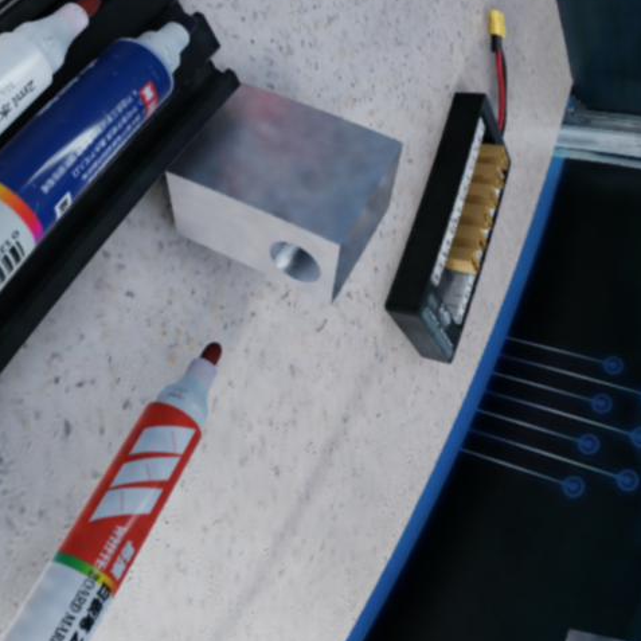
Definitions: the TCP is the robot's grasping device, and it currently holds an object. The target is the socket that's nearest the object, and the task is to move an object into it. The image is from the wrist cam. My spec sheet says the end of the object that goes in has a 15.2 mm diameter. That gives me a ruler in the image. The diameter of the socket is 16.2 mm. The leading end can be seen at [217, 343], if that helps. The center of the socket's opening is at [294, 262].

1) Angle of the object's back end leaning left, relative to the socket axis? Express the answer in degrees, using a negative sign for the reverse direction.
-3.9
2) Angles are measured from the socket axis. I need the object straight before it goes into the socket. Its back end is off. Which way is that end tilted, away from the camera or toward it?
Toward the camera.
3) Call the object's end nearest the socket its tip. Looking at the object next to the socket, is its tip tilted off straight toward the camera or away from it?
Its tip is tilted off away from the camera.
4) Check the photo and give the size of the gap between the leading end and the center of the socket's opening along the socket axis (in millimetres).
33.8
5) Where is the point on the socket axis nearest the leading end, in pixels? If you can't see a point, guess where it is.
[232, 356]
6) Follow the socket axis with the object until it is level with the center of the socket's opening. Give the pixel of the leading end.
[281, 250]
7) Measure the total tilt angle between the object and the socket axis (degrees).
14.9
